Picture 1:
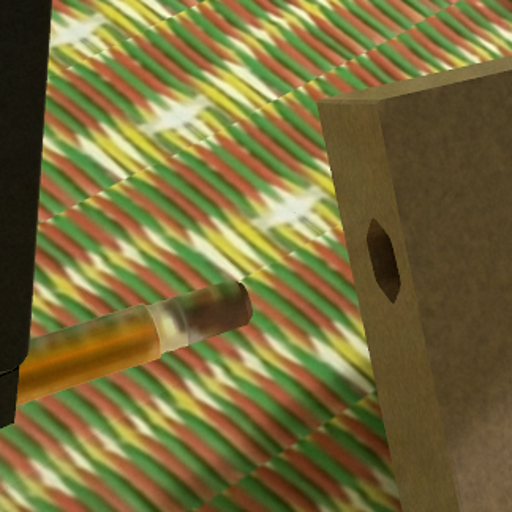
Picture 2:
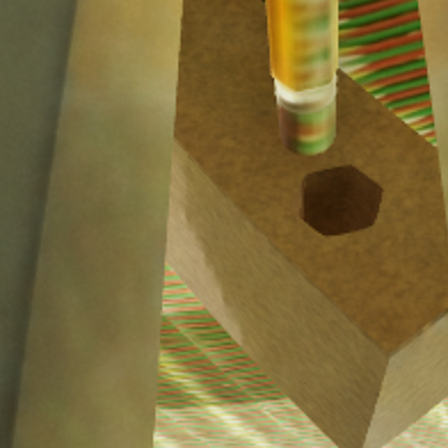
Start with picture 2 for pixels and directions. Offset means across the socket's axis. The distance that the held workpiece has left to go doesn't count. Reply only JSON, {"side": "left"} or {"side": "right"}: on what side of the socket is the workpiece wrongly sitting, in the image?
{"side": "left"}
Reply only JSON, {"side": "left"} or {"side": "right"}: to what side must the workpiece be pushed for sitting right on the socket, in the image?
{"side": "right"}
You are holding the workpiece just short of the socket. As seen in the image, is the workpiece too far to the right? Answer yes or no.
No
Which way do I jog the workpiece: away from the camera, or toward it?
away
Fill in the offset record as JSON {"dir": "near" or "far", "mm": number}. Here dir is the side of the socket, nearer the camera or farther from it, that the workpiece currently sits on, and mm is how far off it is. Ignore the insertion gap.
{"dir": "near", "mm": 5.8}
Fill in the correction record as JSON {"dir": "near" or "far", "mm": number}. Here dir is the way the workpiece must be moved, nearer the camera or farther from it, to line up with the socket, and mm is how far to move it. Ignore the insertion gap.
{"dir": "far", "mm": 5.8}
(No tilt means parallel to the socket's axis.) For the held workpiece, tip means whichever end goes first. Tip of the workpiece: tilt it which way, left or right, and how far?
3° to the left
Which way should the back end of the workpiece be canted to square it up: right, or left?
It should be canted right.
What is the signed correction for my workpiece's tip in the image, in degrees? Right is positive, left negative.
-3°
